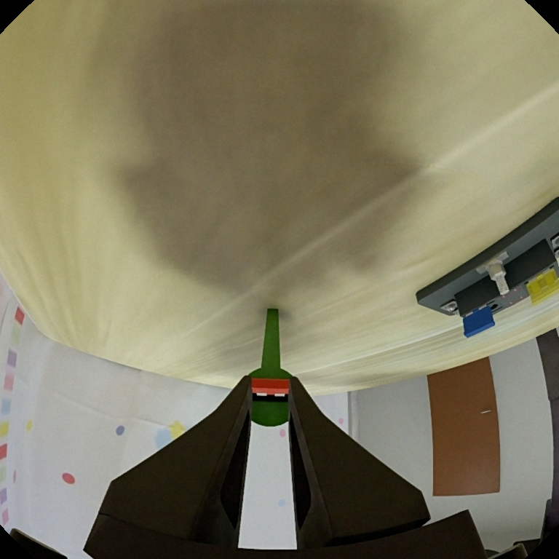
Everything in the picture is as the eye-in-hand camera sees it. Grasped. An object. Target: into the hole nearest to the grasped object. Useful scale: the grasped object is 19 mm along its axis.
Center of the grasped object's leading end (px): (270, 395)
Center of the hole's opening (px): (269, 396)
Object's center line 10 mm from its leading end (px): (270, 389)

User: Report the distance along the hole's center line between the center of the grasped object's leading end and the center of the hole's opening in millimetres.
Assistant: Hard to tell from nearly end-on: probably 0 to 12 mm. A look from the side would settle it.
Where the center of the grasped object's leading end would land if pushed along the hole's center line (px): (270, 396)

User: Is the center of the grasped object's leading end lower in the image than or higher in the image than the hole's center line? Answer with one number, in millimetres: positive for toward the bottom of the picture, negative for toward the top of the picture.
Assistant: 0

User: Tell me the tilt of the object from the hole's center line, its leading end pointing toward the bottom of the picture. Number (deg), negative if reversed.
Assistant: 9.8

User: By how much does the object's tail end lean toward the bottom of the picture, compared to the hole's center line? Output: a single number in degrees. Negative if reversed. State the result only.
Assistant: -9.8
